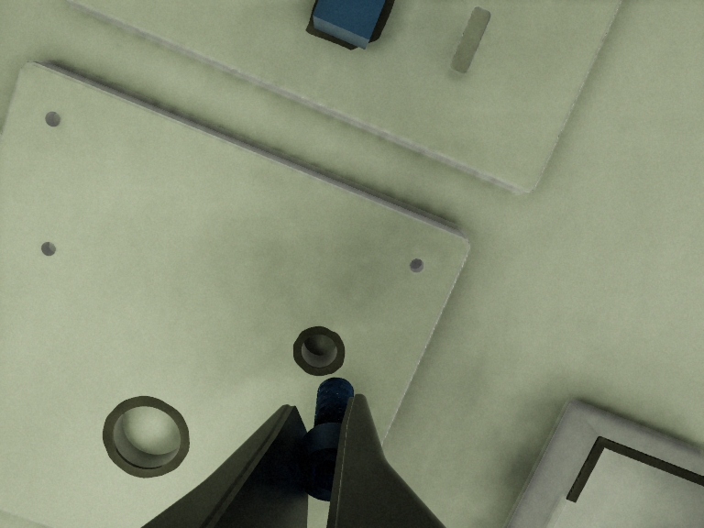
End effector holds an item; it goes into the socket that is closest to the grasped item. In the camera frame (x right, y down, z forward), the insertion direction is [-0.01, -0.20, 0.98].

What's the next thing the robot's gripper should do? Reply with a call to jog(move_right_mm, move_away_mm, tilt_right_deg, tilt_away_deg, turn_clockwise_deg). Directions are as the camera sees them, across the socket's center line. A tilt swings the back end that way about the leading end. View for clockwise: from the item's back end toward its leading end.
jog(-4.7, -4.9, 0, -11, 0)
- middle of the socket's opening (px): [319, 351]
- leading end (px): [335, 391]
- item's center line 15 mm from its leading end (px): [333, 432]
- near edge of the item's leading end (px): [337, 375]
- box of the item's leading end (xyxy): [317, 375, 353, 406]
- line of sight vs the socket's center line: 19°
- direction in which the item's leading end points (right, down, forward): [0.01, -0.38, 0.92]
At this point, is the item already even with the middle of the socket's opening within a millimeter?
no
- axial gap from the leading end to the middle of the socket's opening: 12.2 mm
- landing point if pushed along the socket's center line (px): [336, 372]
